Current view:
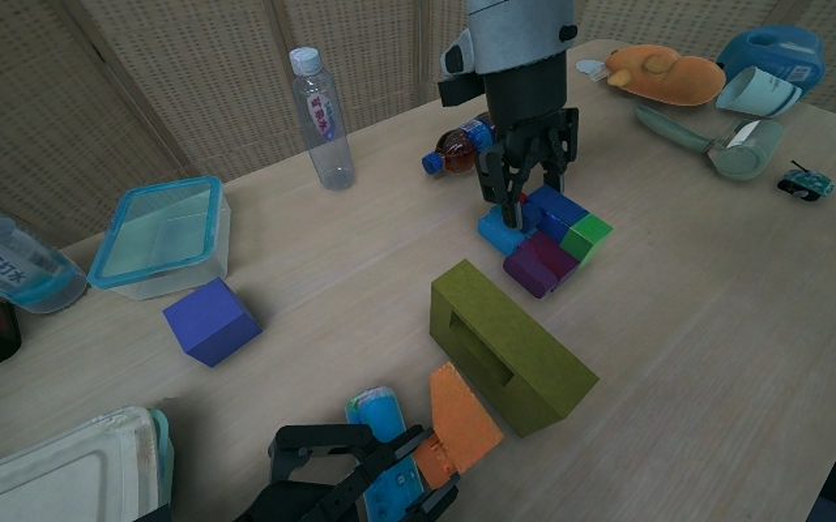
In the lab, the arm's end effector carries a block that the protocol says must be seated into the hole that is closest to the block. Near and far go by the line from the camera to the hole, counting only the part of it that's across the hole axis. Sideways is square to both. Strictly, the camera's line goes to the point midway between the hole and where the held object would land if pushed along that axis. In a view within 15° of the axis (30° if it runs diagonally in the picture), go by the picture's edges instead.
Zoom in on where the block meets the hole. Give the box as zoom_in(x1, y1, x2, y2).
zoom_in(380, 240, 580, 440)
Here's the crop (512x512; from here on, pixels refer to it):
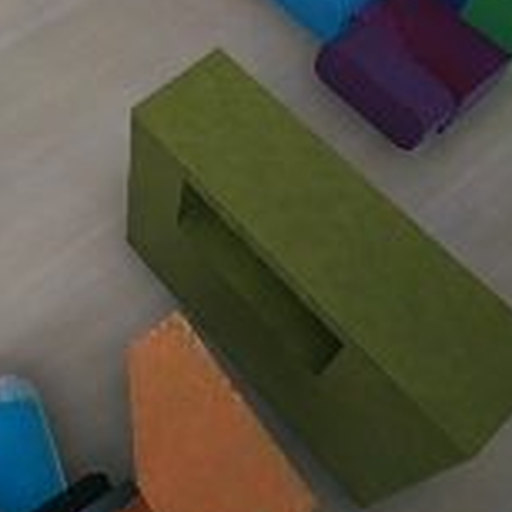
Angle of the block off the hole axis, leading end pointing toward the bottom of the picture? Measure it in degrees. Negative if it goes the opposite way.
3
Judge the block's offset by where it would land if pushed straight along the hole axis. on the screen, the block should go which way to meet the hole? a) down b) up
b
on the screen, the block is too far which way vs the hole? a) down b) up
a
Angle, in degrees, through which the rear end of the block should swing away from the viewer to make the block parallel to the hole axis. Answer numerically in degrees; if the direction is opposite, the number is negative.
-7
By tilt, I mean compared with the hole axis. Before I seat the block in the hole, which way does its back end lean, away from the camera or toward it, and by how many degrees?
Away from the camera, by 7 degrees.
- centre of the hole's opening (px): (250, 277)
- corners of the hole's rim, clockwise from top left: (184, 178), (344, 344), (317, 377), (176, 225)
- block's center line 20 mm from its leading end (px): (185, 448)
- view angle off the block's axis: 83°
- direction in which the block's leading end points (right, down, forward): [0.82, -0.53, 0.22]
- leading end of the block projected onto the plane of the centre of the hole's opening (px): (302, 345)
